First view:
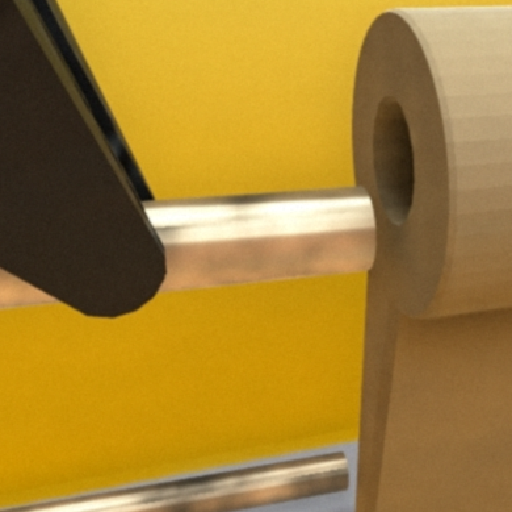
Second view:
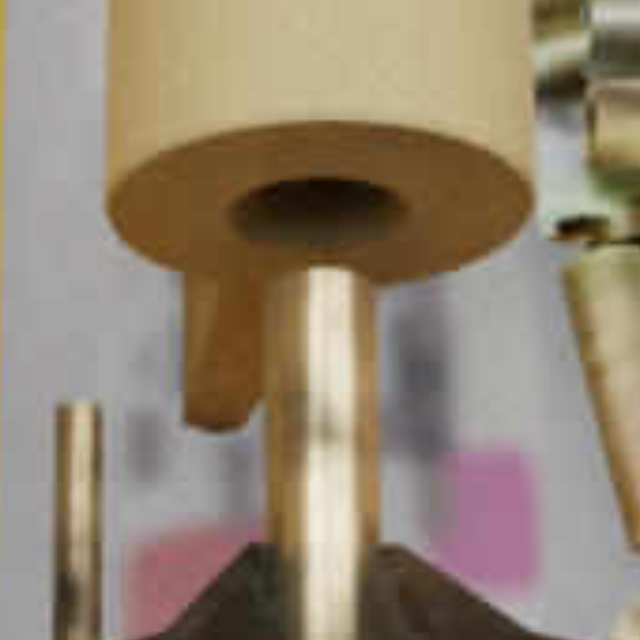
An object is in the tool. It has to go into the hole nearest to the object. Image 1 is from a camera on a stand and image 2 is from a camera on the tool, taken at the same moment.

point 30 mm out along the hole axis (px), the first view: x=81, y=184
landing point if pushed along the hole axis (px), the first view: x=390, y=225
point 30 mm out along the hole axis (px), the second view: x=320, y=627
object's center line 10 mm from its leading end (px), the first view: x=266, y=236
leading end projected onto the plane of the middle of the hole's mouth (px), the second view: x=319, y=253
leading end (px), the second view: x=319, y=290
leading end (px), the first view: x=363, y=227
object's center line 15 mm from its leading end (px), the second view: x=322, y=482
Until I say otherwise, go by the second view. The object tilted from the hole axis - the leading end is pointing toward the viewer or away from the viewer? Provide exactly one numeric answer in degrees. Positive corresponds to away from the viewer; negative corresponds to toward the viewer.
+1
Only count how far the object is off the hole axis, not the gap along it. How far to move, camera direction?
7.0 mm toward the camera.
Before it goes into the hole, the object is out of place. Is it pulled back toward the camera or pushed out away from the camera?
Pushed out
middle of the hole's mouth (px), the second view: x=318, y=216
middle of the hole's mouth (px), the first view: x=391, y=159
